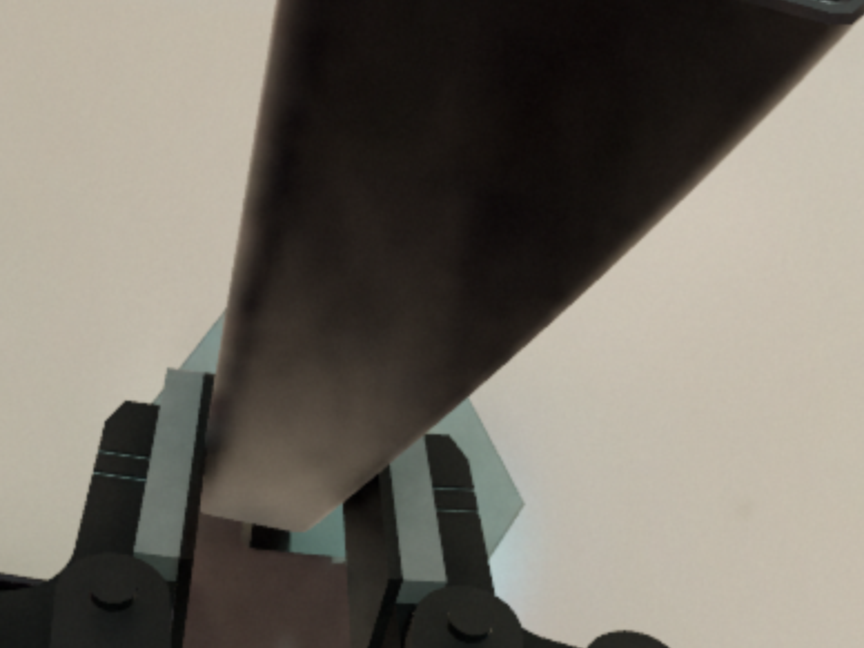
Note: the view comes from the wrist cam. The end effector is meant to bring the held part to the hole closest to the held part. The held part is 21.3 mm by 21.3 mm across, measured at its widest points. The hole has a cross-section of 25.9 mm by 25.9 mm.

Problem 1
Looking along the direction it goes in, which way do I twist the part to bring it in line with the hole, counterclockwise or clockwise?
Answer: Twist it 5° counterclockwise.
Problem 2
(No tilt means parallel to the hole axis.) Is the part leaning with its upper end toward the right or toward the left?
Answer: Its upper end is leaning toward the right.
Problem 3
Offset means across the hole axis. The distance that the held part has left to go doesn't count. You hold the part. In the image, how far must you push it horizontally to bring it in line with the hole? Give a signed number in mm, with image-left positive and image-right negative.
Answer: -8.9 mm
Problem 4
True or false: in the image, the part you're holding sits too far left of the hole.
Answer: True
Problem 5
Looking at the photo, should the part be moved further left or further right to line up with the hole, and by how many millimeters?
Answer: Further right, 8.9 mm
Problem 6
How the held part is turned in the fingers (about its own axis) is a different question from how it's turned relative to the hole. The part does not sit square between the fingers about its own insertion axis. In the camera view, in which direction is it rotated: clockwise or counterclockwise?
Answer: Clockwise
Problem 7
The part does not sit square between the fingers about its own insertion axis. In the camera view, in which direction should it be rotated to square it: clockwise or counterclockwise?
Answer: Counterclockwise
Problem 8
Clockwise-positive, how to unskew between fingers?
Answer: -6°
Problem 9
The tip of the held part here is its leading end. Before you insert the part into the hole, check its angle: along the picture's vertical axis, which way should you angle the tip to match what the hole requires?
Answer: Down
